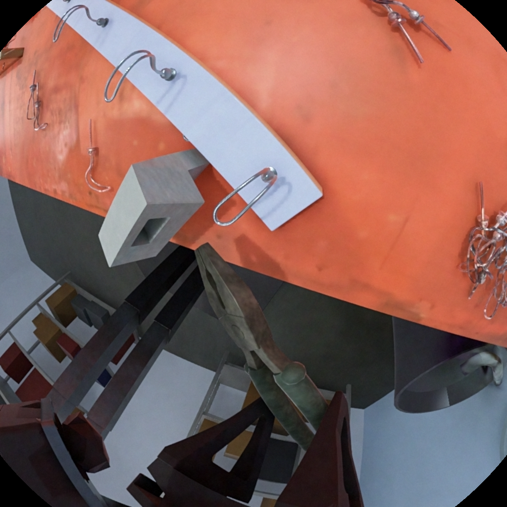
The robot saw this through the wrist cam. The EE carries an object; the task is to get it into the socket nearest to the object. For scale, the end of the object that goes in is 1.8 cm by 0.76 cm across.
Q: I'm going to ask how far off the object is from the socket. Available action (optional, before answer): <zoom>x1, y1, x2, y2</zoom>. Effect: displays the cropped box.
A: <zoom>110, 130, 360, 380</zoom>
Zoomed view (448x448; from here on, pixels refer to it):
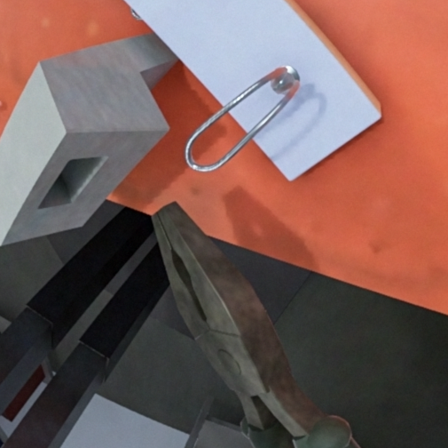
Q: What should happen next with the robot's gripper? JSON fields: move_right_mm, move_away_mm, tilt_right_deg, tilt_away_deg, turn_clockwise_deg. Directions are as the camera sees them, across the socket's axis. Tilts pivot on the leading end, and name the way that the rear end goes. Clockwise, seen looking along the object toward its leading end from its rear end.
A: {"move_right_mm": -18.8, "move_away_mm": -6.5, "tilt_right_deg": -1, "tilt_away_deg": -10, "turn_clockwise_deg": 18}
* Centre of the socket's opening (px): [71, 183]
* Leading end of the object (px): [162, 208]
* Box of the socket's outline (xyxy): [36, 155, 109, 209]
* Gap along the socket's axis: 15.2 mm
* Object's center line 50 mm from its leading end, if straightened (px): [258, 376]
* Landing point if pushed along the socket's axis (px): [138, 160]
